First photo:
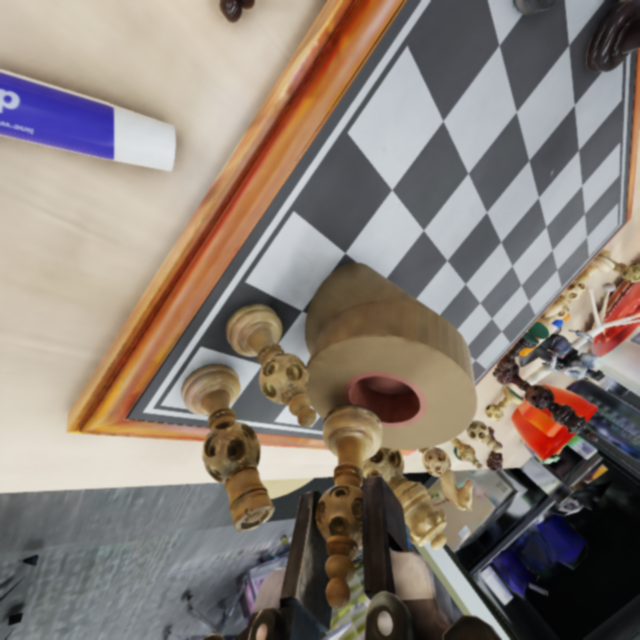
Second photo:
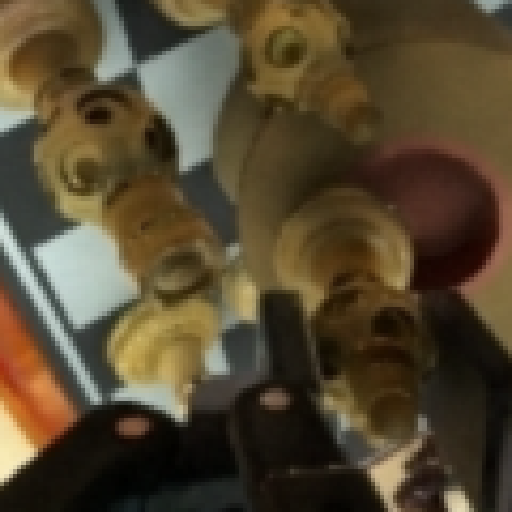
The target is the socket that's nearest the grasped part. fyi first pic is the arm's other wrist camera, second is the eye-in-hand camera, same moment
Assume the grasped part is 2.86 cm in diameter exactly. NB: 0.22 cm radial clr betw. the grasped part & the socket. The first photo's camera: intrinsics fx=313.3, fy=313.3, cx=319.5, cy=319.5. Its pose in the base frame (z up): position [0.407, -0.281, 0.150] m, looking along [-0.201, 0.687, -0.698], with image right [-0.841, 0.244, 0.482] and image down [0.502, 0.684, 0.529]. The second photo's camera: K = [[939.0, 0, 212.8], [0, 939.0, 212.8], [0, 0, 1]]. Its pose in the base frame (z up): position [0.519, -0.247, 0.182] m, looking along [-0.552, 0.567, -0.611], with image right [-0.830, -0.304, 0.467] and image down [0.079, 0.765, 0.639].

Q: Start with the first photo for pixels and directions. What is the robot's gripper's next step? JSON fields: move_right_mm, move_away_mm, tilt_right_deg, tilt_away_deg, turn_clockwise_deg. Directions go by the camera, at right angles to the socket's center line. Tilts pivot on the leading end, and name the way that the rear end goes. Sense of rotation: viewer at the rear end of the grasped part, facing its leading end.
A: {"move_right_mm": 12.1, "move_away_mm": -11.2, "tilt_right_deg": -6, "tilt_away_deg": 8, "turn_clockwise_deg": 0}
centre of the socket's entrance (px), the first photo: [383, 401]
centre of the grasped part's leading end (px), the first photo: [352, 425]
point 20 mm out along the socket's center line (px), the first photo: [378, 438]
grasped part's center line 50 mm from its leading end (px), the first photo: [342, 539]
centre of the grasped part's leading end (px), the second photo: [341, 248]
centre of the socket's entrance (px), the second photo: [420, 224]
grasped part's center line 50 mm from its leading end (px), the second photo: [379, 363]
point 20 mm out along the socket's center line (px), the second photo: [424, 263]
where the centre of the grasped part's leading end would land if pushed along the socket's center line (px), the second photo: [343, 231]
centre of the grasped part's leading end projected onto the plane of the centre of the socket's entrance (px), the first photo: [356, 409]
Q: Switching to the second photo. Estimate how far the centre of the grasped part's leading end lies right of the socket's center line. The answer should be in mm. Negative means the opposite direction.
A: -16.4
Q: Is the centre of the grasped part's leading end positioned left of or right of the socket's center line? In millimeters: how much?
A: left, 16.4 mm
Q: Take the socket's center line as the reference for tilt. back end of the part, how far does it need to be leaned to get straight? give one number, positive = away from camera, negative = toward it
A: +3°
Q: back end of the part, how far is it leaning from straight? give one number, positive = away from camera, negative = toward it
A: -3°
